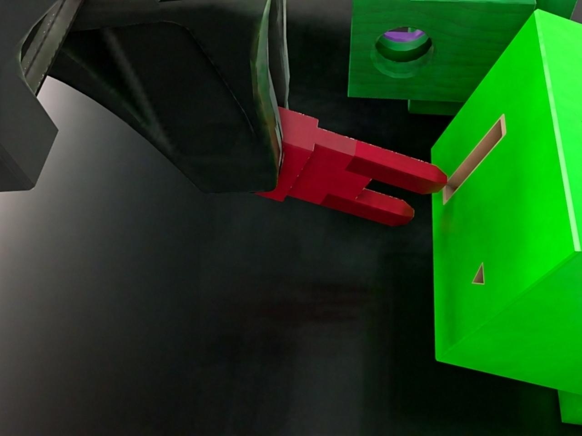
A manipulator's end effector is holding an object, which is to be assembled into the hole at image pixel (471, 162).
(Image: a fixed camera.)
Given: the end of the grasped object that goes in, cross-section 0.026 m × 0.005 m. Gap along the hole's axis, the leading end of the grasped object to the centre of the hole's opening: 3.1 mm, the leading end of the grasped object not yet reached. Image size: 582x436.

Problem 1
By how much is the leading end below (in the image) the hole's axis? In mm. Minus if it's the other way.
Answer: +13
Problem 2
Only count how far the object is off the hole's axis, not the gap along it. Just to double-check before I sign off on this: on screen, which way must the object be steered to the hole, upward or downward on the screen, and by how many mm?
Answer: Upward, 13 mm
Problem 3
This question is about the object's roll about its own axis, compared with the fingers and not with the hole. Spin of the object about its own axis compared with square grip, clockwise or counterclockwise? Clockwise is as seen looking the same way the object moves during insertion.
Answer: clockwise
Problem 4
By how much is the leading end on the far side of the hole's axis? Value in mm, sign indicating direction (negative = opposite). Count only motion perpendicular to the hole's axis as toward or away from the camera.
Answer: +13
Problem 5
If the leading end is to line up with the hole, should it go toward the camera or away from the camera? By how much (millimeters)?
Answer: toward, 13 mm
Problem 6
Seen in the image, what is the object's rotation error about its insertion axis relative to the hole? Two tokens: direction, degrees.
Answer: clockwise 6
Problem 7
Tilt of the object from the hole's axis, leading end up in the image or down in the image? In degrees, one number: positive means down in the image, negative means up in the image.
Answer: +1
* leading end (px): (426, 201)
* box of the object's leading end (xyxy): [405, 173, 449, 226]
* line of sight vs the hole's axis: 66°
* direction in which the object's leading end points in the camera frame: [0.94, 0.27, 0.18]
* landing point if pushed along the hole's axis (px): (436, 204)
